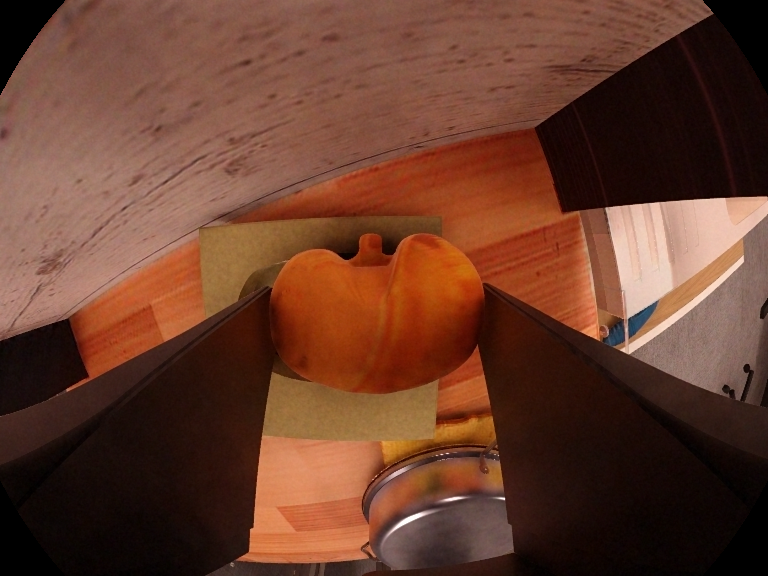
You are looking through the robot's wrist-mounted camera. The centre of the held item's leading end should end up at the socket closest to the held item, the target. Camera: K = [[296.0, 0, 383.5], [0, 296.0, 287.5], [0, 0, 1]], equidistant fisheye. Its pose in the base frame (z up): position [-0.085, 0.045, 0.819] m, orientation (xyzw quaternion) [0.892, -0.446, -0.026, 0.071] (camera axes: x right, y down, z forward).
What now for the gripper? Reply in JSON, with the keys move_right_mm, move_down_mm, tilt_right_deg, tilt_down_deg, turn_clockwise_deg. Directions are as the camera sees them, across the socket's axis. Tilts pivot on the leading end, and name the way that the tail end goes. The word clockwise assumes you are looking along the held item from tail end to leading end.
{"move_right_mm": -21.9, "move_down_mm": 7.2, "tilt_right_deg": -1, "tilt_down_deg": -2, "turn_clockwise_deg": 0}
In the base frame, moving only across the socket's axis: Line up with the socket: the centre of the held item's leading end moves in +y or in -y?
+y
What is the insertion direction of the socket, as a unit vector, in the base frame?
[0.00, 0.00, -1.00]
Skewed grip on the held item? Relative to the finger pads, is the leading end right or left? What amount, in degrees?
0°
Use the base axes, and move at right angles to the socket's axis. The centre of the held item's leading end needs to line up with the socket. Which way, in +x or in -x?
-x
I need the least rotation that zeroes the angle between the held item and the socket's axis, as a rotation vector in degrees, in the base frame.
[-2, 2, 0]
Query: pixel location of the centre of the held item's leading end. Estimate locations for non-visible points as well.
(376, 310)
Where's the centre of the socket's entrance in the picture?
(317, 322)
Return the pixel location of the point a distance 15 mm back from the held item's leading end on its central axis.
(376, 325)
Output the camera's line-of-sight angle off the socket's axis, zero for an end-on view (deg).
19
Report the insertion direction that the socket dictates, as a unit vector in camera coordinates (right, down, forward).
[-0.02, -0.15, 0.99]
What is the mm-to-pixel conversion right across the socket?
2.7
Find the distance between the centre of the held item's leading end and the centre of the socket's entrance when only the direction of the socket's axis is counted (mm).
12.3
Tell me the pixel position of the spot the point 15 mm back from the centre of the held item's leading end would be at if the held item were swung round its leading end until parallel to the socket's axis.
(376, 323)
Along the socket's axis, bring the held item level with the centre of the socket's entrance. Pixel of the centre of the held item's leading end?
(376, 302)
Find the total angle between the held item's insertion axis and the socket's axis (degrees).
2
